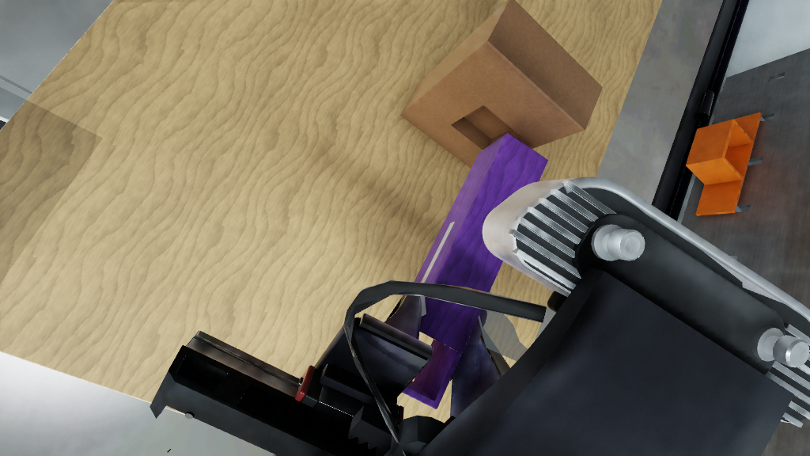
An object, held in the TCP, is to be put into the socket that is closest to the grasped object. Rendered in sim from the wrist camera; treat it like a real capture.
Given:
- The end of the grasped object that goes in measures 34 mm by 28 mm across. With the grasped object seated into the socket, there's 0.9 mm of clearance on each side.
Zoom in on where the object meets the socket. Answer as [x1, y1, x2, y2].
[330, 50, 700, 420]
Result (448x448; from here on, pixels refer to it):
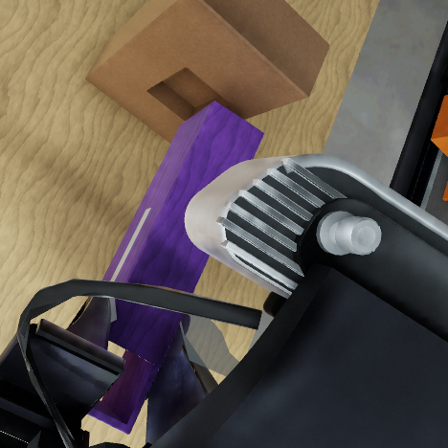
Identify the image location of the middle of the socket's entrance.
(186, 97)
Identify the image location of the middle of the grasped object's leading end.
(220, 128)
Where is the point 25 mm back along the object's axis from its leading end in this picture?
(199, 171)
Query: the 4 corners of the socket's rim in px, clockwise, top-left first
(145, 90), (186, 66), (231, 105), (187, 123)
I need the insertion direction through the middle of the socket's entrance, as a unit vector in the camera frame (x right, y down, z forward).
[0.45, -0.86, 0.25]
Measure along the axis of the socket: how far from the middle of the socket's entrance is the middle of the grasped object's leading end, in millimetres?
11.6 mm
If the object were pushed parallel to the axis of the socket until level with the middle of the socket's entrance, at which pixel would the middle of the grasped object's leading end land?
(229, 108)
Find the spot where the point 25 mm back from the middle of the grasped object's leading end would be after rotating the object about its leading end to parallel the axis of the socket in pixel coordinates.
(200, 171)
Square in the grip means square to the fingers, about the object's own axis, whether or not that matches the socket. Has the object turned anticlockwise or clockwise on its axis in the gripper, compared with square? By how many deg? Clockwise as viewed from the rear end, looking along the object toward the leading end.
0°
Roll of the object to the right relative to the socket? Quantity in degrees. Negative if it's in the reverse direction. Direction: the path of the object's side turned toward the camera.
-9
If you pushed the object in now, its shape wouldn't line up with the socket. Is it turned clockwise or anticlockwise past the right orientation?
It's turned anticlockwise past it.
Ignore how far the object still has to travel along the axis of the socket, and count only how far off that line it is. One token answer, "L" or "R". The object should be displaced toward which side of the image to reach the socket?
L
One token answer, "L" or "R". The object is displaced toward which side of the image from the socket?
R
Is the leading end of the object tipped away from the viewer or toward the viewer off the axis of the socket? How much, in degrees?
Toward, 1°
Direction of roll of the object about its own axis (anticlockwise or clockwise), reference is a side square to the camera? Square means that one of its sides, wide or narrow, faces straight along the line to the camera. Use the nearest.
Clockwise
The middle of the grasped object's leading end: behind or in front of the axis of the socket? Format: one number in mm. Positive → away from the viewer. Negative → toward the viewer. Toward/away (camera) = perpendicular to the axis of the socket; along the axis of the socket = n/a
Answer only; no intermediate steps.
-5.9
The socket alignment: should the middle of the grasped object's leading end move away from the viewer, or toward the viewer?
Away
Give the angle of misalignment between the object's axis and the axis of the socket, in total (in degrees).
1°
